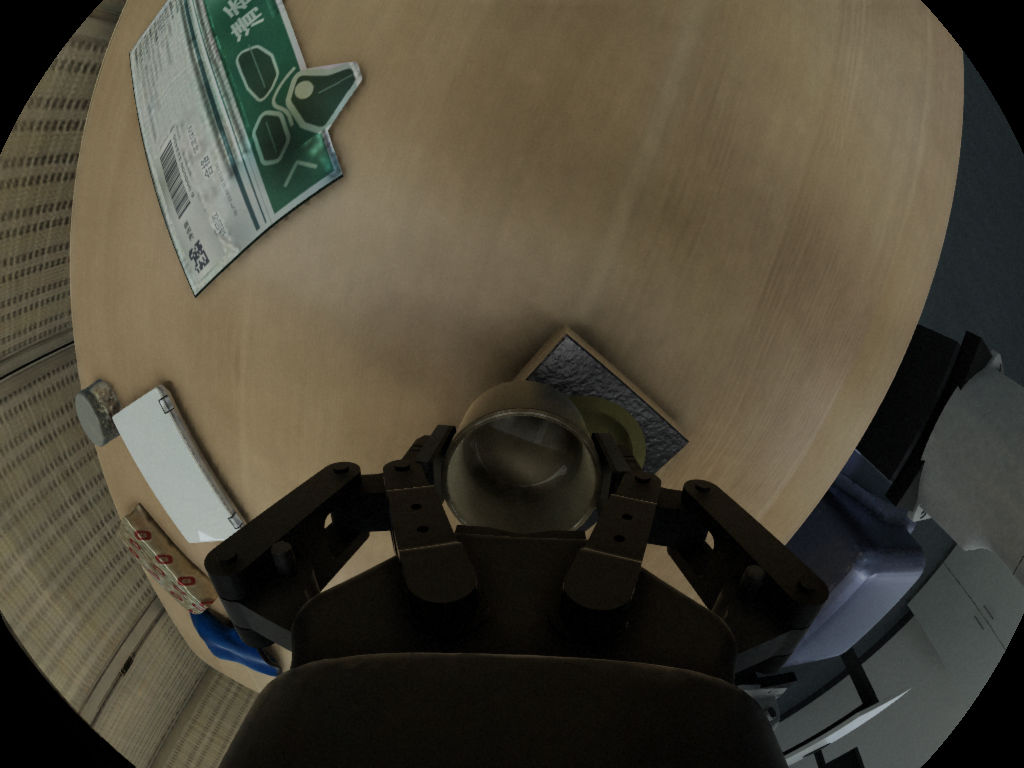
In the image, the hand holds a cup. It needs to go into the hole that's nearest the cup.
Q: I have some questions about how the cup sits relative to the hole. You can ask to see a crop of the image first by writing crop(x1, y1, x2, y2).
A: crop(350, 180, 770, 600)
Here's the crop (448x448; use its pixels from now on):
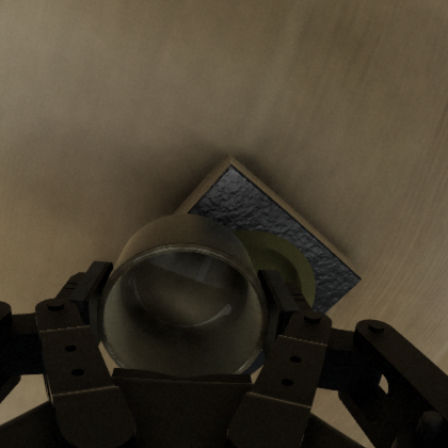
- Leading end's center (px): [184, 278]
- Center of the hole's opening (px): [242, 298]
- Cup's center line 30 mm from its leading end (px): [183, 313]
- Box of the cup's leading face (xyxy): [118, 213, 251, 335]
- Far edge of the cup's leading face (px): [190, 335]
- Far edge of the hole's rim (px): [244, 344]
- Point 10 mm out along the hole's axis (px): [244, 310]
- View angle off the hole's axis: 35°
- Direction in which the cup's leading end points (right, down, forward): [0.04, -0.26, 0.96]
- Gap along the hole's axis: 0.0202 m
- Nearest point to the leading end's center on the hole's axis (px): [246, 323]
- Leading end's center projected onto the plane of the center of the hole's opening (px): [185, 255]

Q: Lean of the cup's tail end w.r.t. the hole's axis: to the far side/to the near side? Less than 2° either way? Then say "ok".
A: Near side

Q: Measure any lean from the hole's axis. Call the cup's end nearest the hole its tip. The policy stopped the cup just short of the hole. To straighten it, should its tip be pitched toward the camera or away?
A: Its tip should be pitched toward the camera.

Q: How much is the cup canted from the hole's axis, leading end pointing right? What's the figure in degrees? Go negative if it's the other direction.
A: -1

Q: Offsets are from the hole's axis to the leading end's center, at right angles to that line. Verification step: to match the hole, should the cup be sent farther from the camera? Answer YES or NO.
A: YES
